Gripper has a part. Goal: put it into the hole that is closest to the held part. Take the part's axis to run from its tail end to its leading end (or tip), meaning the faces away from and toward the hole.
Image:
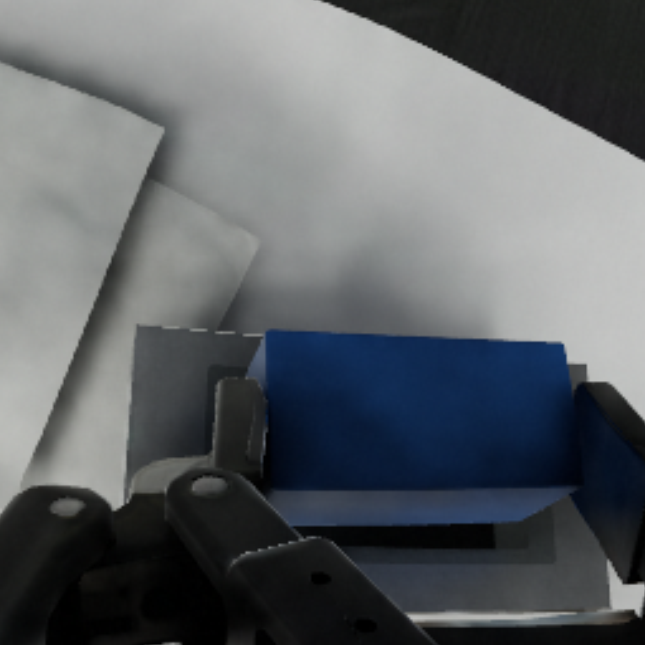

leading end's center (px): (383, 457)
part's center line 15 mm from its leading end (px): (407, 434)
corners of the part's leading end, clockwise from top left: (238, 386), (504, 394), (521, 522), (241, 526)
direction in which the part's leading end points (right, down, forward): [-0.18, 0.43, 0.88]
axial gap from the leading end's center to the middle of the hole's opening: 2.8 mm
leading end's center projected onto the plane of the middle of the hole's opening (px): (379, 461)
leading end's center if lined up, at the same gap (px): (391, 465)
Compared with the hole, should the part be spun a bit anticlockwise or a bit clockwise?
clockwise
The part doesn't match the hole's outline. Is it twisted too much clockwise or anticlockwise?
anticlockwise
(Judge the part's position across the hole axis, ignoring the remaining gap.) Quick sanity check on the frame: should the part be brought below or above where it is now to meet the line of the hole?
Below
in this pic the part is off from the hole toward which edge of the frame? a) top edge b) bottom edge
a
